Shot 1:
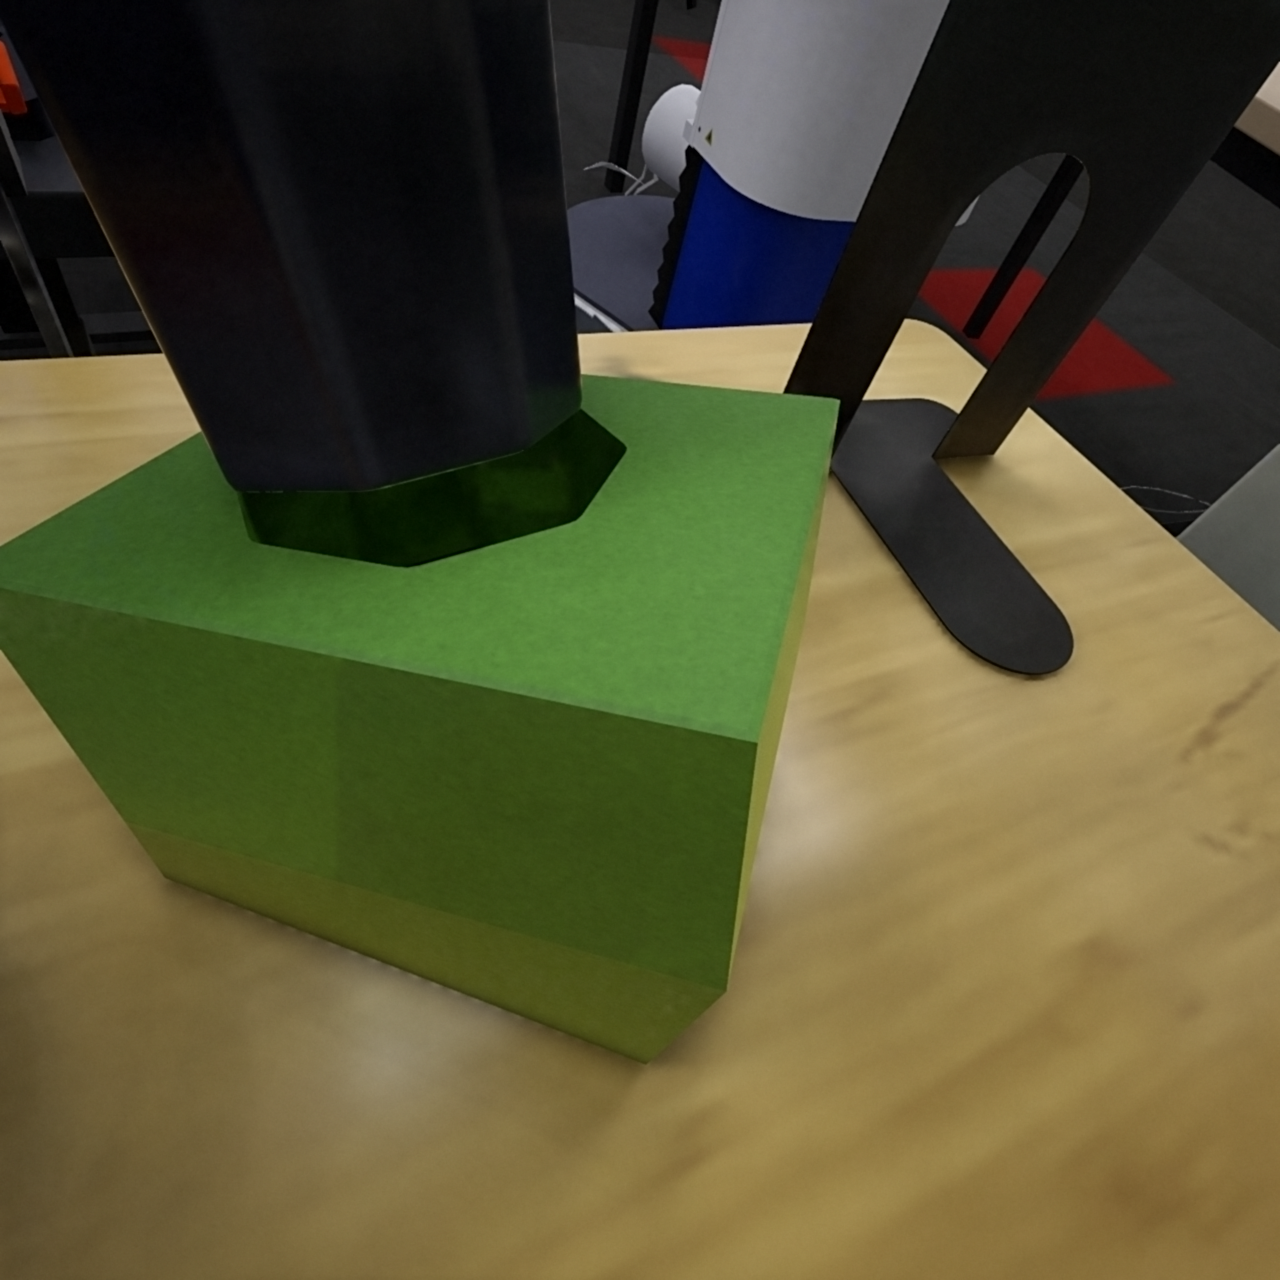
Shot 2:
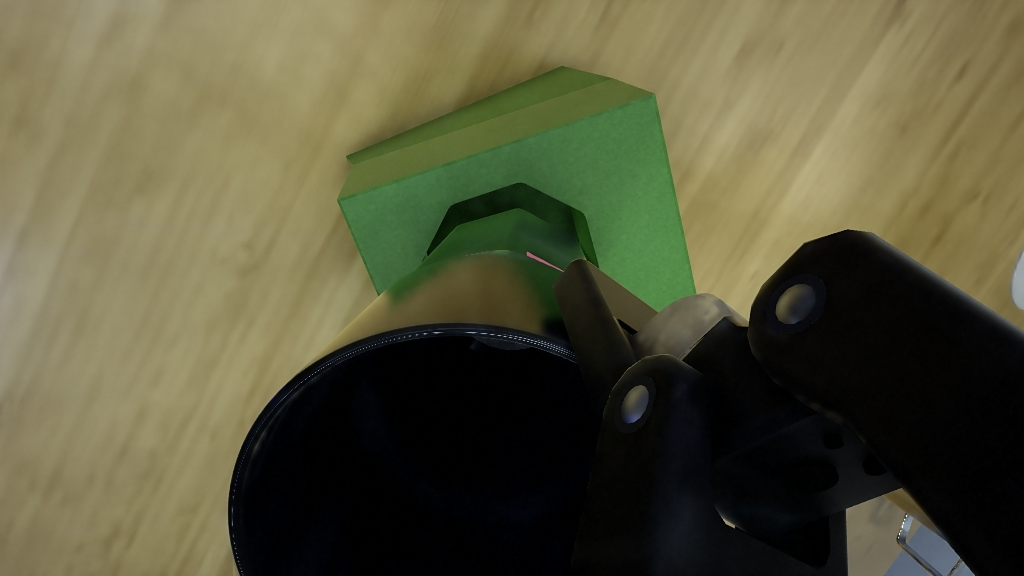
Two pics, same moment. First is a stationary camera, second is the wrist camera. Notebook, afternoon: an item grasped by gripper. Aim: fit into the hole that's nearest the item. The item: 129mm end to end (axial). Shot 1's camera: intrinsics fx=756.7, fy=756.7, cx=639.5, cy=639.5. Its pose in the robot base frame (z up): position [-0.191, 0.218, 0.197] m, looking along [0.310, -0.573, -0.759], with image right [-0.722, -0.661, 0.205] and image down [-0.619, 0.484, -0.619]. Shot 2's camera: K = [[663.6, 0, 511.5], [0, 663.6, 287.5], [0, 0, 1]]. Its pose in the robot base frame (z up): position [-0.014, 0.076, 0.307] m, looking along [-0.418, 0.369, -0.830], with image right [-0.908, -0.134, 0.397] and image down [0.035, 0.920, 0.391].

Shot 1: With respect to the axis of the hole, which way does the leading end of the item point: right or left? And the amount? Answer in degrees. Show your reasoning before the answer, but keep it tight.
Leading end at (407, 435)
30 mm back along its center line: (347, 218)
If it were straight, that would be at (360, 220)
The difference has a component of 12.7 px left
At about 7.77 px/mm, that's 12.7 / 7.77 = 1.6 mm
Its tail end leans asin(1.6 / 30) = 3° that way, so its leading end points right
=> 3° right
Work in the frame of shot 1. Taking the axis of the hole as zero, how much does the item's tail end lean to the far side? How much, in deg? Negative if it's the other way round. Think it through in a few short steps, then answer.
If it were straight, the item would be seen about 67° from end-on
It's seen about 77° from end-on
Its tail end leans 77 - 67 = 10° to the far side, so its leading end points to the near side
=> 10
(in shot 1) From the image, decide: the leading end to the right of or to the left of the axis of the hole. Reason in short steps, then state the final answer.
Leading end at (407, 435), hole at (433, 459)
Gap along the axis ≈ 5.2 mm
Pushed straight in, it lands at (414, 466)
Its miss has a component of 20.3 px left
Scale that way ≈ 6.34 px/mm
Offset = 20.3 / 6.34 = 3.2 mm
=> left
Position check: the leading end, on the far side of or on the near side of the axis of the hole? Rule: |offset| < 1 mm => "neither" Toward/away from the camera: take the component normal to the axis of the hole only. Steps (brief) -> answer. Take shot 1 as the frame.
Shot 1: leading end at (407, 435), hole at (433, 459)
Shot 2: leading end at (511, 287), hole at (512, 272)
Let g be the gap along the axis, d the offset away from shot 1's camera, and s the offset to the right in shot 1
s ≈ -3.2 mm
In shot 1 it looks 4.0 mm out along the axis: 0.91 g + 0.42 d + 0.01 s = 4.0
In shot 2 it looks 4.8 mm out along the axis: 0.38 g - 0.76 d - 0.52 s = 4.8
Solving: g = 5.1 mm, d = -1.6 mm
=> near side
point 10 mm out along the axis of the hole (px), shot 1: (421, 399)
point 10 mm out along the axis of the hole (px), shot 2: (515, 283)
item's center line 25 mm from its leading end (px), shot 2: (506, 314)
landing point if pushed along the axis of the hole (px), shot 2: (509, 281)
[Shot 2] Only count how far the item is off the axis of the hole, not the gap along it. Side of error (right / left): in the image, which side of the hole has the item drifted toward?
Left
